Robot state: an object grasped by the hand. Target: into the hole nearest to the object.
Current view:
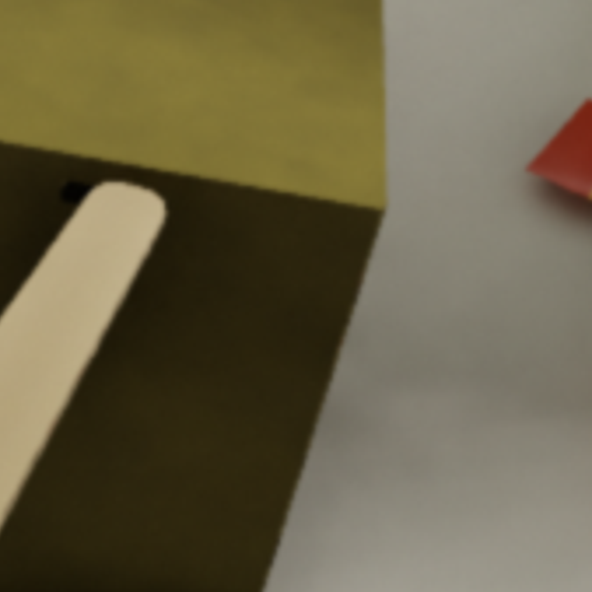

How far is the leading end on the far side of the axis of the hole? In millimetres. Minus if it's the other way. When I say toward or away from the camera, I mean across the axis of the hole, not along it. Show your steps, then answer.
Leading end at (135, 194), hole at (103, 197)
Gap along the axis ≈ 2.2 mm
Pushed straight in, it lands at (139, 177)
Its miss has a component of 27.2 px nearer to the camera
Scale that way ≈ 10.03 px/mm
Offset = 27.2 / 10.03 = 2.7 mm
Answer: -2.7
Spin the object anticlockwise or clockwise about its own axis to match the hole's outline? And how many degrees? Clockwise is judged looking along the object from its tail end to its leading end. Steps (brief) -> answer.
Across its leading end, its midline runs from (103, 184) to (166, 204)
Matched to the hole, that would run from (103, 186) to (167, 202)
So it's rolled about 4° clockwise
Answer: Anticlockwise, 4°
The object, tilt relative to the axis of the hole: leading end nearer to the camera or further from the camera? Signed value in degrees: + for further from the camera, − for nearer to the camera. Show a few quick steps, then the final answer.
Leading end at (135, 194)
20 mm back along its center line: (64, 309)
If it were straight, that would be at (91, 387)
The difference has a component of 61.1 px nearer to the camera
At about 11.49 px/mm, that's 61.1 / 11.49 = 5.3 mm
Its tail end leans asin(5.3 / 20) = 15° that way, so its leading end points further from the camera
Answer: +15
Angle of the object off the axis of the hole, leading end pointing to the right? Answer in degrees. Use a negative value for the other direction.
+8
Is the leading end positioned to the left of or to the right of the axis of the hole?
Right
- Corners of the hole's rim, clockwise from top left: (61, 179), (148, 195), (144, 215), (58, 200)
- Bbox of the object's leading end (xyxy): [101, 176, 169, 212]
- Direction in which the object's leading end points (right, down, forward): [-0.02, -0.23, 0.97]
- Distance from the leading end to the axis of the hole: 3.6 mm
